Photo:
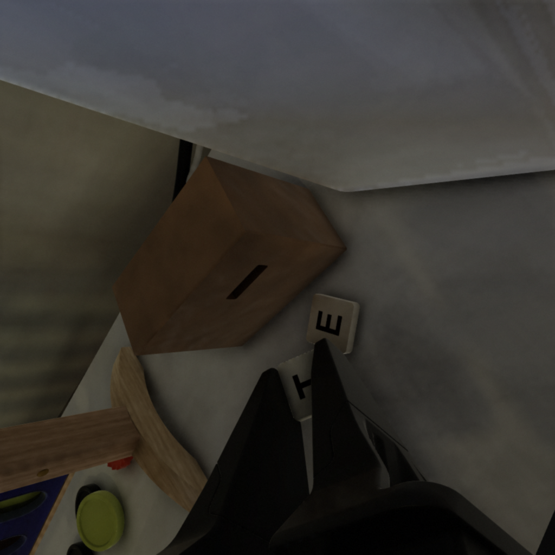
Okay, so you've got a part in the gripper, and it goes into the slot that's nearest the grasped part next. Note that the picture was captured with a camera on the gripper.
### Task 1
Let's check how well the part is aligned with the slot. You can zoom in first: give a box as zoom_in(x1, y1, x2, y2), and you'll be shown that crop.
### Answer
zoom_in(190, 220, 360, 390)
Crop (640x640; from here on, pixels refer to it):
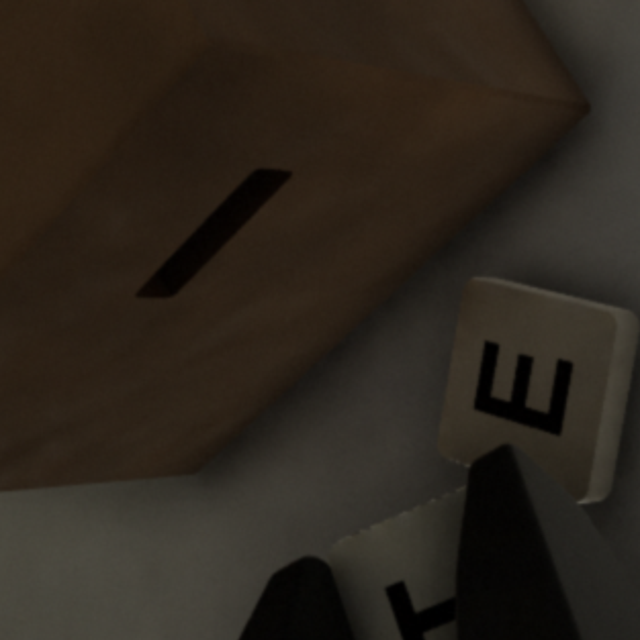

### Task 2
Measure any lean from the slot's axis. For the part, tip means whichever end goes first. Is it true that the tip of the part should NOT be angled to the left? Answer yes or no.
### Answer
no

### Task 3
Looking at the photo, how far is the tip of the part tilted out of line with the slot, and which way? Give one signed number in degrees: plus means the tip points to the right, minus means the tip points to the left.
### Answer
7°

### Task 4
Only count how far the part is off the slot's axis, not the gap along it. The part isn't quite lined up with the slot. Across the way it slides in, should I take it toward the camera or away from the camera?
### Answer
toward

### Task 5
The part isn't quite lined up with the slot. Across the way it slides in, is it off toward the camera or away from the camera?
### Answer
away

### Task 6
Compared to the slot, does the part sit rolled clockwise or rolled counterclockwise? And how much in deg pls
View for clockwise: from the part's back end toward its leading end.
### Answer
clockwise, 28 degrees

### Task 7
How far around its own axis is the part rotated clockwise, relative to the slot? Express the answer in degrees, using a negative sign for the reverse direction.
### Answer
28

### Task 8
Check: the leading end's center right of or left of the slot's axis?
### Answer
right

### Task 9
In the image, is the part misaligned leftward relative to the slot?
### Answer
No

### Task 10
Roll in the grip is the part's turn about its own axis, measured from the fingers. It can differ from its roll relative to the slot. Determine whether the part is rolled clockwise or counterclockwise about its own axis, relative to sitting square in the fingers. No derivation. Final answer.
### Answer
clockwise

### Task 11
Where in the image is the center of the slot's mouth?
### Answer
x=212, y=235

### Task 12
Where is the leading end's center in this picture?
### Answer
x=426, y=509

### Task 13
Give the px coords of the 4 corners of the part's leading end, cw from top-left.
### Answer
x=320, y=546, x=520, y=460, x=530, y=472, x=336, y=555

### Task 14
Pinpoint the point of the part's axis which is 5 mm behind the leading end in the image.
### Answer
x=445, y=561

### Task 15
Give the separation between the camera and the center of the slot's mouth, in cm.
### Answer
15.7 cm

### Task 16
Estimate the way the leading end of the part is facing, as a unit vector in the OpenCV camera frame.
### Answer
[-0.31, -0.84, 0.45]

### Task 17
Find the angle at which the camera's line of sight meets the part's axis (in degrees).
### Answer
74 degrees

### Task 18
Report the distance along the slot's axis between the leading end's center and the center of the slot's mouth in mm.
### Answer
30.8 mm

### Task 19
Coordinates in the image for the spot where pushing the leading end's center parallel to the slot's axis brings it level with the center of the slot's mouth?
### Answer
x=282, y=232

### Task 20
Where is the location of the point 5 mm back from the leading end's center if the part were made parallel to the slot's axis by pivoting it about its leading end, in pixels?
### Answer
x=452, y=558

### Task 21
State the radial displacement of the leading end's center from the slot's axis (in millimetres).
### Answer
8.6 mm

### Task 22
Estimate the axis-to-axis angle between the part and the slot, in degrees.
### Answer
7 degrees
